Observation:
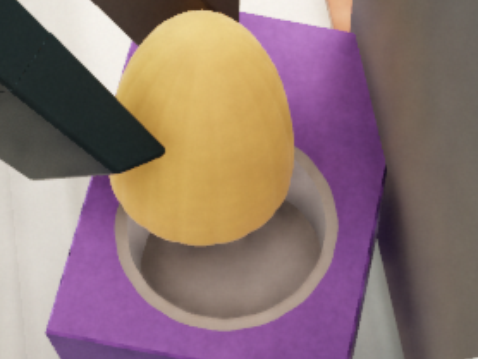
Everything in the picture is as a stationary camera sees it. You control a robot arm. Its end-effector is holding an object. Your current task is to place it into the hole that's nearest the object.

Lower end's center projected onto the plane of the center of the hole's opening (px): [203, 173]
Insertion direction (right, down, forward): [-0.07, 0.37, 0.93]
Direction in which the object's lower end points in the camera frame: [-0.14, 0.39, 0.91]
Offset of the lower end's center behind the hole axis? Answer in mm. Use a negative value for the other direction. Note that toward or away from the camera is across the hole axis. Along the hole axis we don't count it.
10.5
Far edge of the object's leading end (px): [189, 83]
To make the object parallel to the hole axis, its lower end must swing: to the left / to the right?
Right
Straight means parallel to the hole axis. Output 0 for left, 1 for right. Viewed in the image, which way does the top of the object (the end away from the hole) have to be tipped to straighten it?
0
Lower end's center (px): [201, 162]
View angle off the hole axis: 22°
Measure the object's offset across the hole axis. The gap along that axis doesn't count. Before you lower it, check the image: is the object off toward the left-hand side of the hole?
Yes
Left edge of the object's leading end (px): [108, 172]
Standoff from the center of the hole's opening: 4.8 mm
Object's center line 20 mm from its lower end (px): [202, 108]
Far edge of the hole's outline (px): [213, 136]
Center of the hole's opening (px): [227, 224]
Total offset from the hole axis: 10.9 mm
